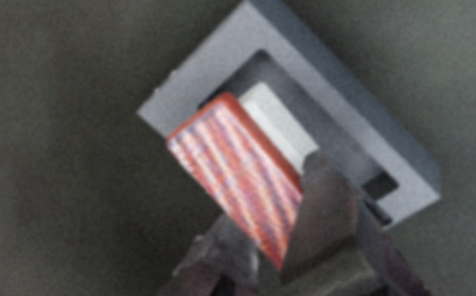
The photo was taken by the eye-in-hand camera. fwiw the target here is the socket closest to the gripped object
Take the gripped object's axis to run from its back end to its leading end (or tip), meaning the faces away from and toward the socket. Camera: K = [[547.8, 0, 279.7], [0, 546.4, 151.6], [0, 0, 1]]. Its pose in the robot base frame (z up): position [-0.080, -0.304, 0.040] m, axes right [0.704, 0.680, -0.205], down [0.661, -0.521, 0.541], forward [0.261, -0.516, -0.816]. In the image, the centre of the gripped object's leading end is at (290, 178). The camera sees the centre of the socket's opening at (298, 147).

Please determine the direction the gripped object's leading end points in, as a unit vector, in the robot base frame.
[0.08, -0.12, -0.99]

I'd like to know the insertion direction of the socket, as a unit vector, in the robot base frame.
[0.00, 0.00, -1.00]

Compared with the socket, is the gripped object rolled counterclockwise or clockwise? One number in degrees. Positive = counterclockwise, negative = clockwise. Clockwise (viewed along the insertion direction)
-4

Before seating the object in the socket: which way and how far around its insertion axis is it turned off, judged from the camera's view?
clockwise 4°

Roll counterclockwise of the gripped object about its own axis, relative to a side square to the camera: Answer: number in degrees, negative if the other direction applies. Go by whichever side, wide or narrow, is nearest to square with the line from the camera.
-34

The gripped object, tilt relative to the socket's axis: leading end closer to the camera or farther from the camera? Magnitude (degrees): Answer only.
8° farther

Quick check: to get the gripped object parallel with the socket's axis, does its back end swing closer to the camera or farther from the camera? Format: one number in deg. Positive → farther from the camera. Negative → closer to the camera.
8

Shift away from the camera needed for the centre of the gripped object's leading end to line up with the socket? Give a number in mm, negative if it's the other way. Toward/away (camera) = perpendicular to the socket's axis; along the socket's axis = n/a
-8

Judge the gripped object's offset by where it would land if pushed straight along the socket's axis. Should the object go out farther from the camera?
No

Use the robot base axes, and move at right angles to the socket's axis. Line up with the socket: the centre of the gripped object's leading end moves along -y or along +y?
+y
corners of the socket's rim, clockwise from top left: (194, 108), (261, 46), (401, 186), (328, 230)
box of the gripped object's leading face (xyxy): [193, 78, 385, 265]
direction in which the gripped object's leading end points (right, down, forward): [0.17, -0.42, 0.89]
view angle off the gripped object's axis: 29°
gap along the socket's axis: 9 mm
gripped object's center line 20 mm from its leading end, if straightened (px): (278, 213)
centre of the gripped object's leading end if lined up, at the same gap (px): (293, 160)
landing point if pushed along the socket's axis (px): (294, 164)
